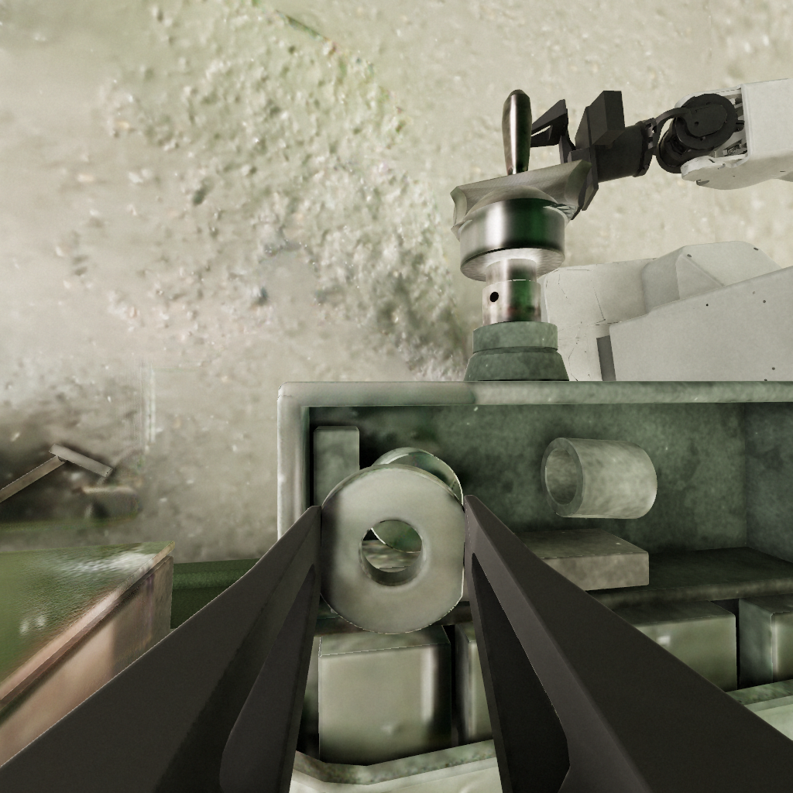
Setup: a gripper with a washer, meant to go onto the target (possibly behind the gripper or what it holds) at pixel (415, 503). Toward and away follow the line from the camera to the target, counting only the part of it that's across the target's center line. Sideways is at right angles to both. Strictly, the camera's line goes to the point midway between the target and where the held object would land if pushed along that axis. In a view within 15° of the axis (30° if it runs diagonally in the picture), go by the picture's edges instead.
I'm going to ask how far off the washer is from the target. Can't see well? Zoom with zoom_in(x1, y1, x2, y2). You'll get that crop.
zoom_in(210, 390, 550, 730)
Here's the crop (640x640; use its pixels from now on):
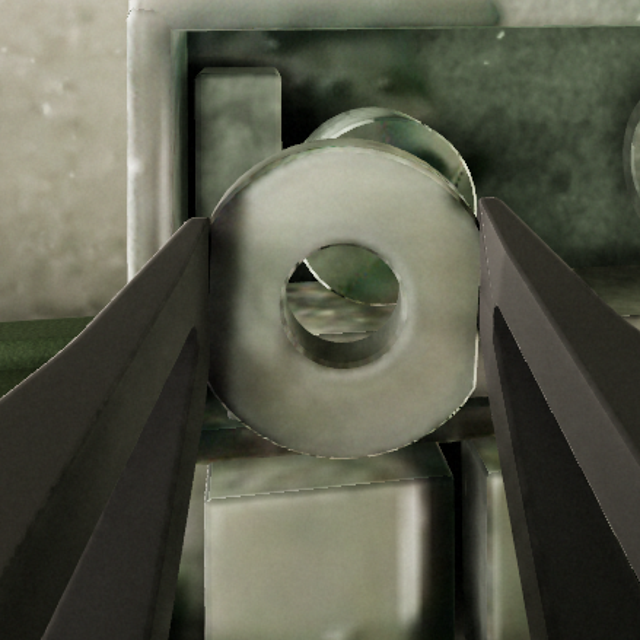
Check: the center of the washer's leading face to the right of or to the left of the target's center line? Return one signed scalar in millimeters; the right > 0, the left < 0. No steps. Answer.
-13.0
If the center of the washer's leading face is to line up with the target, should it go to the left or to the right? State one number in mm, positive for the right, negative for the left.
13.0
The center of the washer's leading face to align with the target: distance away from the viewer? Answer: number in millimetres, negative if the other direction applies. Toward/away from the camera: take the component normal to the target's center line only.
7.2
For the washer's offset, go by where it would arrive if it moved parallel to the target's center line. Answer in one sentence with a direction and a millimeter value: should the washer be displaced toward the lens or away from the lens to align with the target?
It should be displaced 7.2 mm away from the lens.
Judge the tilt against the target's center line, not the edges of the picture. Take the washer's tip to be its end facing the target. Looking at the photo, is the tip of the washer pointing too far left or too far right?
It's pointing too far right.
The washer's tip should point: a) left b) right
a
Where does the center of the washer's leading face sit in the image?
(342,285)
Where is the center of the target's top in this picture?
(386,212)
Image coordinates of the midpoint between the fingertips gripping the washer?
(344,239)
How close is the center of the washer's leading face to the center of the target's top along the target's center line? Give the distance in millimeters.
41.7 mm
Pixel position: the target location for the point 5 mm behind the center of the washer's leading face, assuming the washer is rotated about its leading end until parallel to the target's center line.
(347,297)
